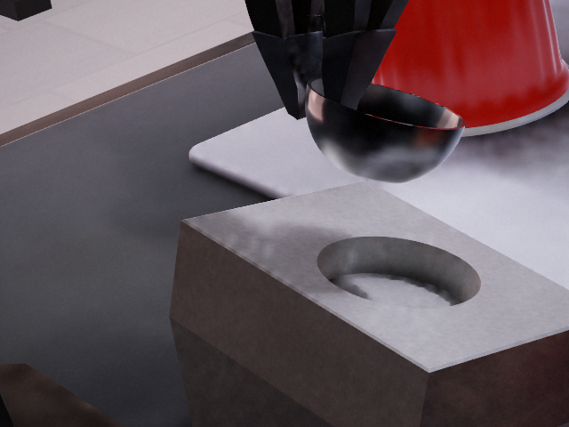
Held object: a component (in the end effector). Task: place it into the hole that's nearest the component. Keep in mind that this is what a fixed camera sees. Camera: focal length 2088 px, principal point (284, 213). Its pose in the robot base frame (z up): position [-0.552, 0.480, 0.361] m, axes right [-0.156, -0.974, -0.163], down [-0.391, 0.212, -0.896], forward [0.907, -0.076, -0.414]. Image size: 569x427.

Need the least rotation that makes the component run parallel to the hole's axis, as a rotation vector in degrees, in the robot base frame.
[-8, -6, -2]

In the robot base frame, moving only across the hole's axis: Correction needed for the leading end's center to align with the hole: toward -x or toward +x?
-x

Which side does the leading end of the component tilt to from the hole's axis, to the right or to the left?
left

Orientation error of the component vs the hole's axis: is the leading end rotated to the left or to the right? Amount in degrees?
left, 6 deg

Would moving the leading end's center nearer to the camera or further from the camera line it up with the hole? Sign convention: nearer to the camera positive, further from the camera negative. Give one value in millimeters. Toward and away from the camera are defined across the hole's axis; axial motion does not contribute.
7.0

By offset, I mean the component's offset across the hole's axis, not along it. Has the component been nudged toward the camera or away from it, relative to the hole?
Away from it

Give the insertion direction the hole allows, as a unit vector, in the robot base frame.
[0.02, 0.29, -0.96]

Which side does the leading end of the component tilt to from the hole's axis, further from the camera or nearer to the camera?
nearer

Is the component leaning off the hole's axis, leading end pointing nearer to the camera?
yes
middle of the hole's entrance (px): (398, 271)
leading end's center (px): (368, 170)
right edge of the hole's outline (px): (481, 284)
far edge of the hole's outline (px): (403, 238)
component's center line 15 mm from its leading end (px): (380, 125)
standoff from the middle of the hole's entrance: 29.5 mm
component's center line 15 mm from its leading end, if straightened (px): (375, 126)
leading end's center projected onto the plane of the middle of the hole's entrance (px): (355, 255)
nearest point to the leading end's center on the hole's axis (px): (413, 185)
